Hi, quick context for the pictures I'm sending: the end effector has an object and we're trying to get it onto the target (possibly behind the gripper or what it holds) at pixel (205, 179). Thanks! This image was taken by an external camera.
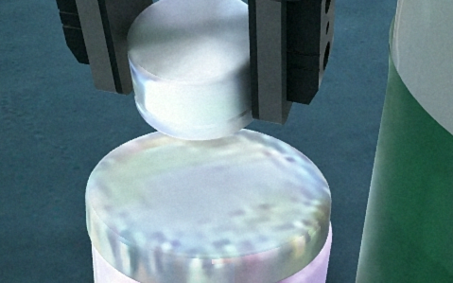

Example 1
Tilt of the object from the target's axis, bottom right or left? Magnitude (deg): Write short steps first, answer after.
Bottom at (201, 94)
10 mm back along its center line: (198, 62)
If it were straight, that would be at (203, 55)
The difference has a component of 4.2 px left
At about 4.5 px/mm, that's 4.2 / 4.5 = 0.9 mm
Its upper end leans asin(0.9 / 10) = 5° that way, so its bottom points right
So: Right, 5°
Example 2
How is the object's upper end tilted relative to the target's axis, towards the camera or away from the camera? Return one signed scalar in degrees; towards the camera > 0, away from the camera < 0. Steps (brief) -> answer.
If it were straight, the object would be seen about 62° from end-on
It's seen about 46° from end-on
Its upper end leans 62 - 46 = 16° towards the camera, so its bottom points away from the camera
So: 16
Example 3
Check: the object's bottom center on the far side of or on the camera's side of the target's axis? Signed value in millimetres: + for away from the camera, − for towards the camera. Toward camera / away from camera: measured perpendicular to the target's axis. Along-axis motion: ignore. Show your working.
Bottom at (201, 94), target at (205, 179)
Gap along the axis ≈ 25.5 mm
Pushed straight on, it lands at (198, 188)
Its miss has a component of 9.0 px towards the camera
Scale that way ≈ 2.28 px/mm
Offset = 9.0 / 2.28 = 3.9 mm
So: -3.9
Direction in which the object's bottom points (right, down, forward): [0.00, 0.72, 0.69]
